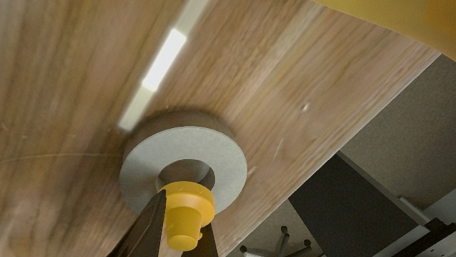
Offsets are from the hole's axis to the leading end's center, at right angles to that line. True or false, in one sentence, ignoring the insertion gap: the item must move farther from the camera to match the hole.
False, it must not move farther from the camera.
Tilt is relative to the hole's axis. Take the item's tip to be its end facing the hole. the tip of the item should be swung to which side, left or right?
left
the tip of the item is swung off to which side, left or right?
right
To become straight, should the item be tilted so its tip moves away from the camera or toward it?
It should be tilted so its tip moves away from the camera.
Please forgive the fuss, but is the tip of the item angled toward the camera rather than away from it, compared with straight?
Yes
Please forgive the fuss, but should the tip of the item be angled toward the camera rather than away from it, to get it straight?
No
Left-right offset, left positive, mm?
2.5 mm
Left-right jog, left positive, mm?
-2.5 mm
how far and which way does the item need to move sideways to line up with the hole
2.5 mm right
